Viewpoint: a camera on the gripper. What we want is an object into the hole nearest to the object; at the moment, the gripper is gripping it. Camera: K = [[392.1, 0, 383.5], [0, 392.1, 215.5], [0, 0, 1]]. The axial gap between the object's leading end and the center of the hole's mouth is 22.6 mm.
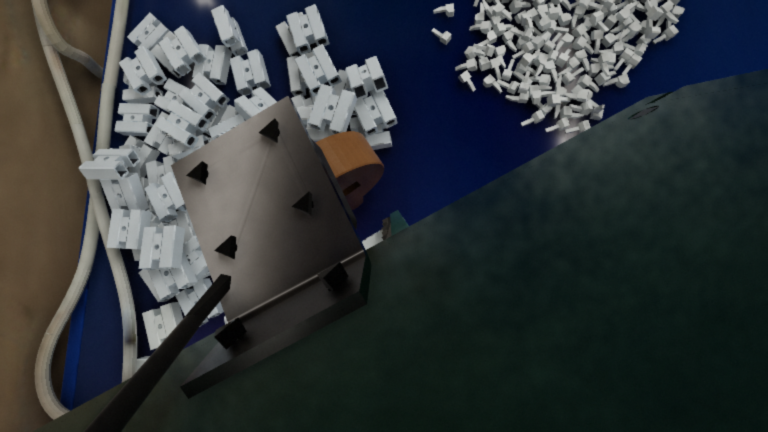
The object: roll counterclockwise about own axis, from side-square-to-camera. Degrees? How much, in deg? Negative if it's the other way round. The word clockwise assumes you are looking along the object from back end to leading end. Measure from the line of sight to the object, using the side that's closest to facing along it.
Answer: 9
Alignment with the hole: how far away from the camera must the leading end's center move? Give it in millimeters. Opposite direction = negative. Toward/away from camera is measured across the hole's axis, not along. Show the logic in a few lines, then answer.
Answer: Leading end at (371, 237), hole at (339, 196)
Gap along the axis ≈ 22.6 mm
Pushed straight in, it lands at (345, 196)
Its miss has a component of 3.3 px farther from the camera
Scale that way ≈ 0.63 px/mm
Offset = 3.3 / 0.63 = 5.2 mm
Answer: -5.2
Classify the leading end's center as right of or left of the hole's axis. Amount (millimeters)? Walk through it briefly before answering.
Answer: Leading end at (371, 237), hole at (339, 196)
Gap along the axis ≈ 22.6 mm
Pushed straight in, it lands at (345, 196)
Its miss has a component of 4.9 px right
Scale that way ≈ 2.22 px/mm
Offset = 4.9 / 2.22 = 2.2 mm
Answer: 2.2 mm right
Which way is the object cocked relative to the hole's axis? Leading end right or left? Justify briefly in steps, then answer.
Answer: Leading end at (371, 237)
10 mm back along its center line: (381, 257)
If it were straight, that would be at (383, 256)
The difference has a component of 2.2 px left
At about 2.27 px/mm, that's 2.2 / 2.27 = 1.0 mm
Its back end leans asin(1.0 / 10) = 6° that way, so its leading end points right
Answer: Right
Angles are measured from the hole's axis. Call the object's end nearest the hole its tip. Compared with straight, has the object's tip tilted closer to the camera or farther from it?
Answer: Farther from the camera.
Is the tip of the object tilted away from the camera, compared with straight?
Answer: Yes
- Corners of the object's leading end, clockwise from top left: (349, 247), (388, 224), (392, 228), (355, 249)
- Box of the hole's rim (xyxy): [316, 181, 361, 211]
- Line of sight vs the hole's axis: 73°
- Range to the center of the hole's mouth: 17.6 cm
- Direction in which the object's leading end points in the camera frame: [-0.45, -0.84, 0.31]
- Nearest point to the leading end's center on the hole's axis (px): (366, 238)
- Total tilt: 9°
